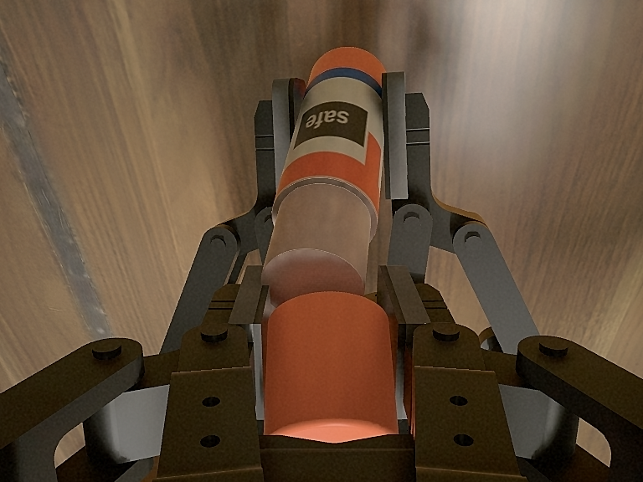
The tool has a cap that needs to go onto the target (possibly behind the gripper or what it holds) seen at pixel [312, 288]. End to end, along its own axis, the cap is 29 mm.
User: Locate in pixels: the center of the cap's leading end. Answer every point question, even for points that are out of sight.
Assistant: (328, 325)
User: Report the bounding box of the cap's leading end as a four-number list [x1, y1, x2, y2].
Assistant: [267, 291, 388, 355]
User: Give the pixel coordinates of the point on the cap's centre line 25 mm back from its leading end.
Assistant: (330, 433)
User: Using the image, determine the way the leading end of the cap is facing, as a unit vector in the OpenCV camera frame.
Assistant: [-0.01, -0.77, 0.63]
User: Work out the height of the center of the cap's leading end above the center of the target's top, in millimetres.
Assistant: 6 mm
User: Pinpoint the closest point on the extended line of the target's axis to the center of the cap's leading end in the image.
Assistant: (308, 309)
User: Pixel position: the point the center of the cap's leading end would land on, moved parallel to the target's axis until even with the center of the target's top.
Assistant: (331, 304)
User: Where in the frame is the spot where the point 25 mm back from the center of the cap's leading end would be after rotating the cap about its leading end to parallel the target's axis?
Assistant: (314, 423)
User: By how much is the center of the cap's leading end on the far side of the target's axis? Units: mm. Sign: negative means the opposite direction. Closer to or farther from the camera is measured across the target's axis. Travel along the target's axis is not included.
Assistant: 4
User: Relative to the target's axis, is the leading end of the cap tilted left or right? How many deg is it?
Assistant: Left, 8°
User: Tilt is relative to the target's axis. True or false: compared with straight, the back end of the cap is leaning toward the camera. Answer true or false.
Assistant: false
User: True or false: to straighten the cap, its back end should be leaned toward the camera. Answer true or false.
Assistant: true
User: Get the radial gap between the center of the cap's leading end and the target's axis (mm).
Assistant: 7 mm
